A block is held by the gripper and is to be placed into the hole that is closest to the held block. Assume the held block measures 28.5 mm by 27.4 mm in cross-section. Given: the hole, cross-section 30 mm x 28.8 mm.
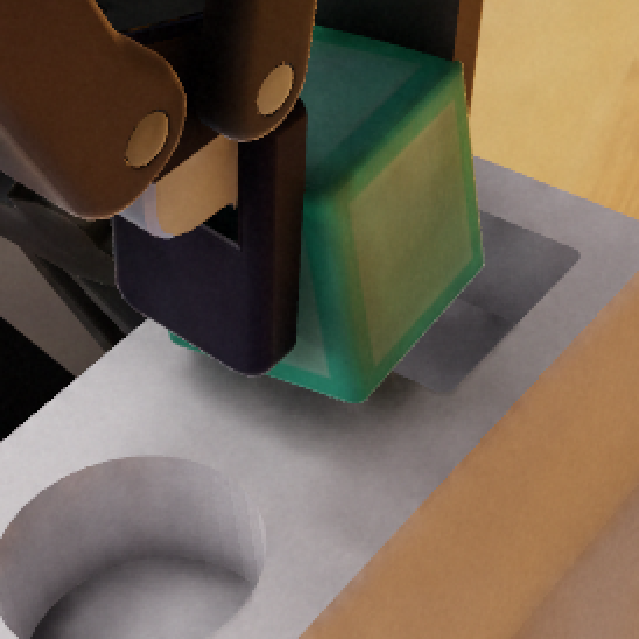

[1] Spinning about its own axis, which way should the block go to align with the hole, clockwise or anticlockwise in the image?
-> It should go clockwise.

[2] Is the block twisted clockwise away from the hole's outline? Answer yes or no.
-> No

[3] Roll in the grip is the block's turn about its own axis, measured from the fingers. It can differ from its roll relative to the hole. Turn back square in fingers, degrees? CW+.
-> +5°

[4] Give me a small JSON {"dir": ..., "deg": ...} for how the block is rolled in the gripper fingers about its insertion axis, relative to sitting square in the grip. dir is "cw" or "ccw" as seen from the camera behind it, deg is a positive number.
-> {"dir": "ccw", "deg": 5}

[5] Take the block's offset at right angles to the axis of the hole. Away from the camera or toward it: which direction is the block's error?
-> Toward the camera.

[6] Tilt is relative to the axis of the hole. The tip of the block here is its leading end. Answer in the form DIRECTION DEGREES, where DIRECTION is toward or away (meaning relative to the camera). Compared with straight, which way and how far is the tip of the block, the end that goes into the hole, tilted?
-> toward 3

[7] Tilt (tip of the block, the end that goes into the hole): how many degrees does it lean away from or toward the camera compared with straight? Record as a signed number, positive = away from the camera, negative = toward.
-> -3°

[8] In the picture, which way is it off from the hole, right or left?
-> left

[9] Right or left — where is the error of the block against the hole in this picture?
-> Left

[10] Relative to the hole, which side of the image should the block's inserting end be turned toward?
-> Left
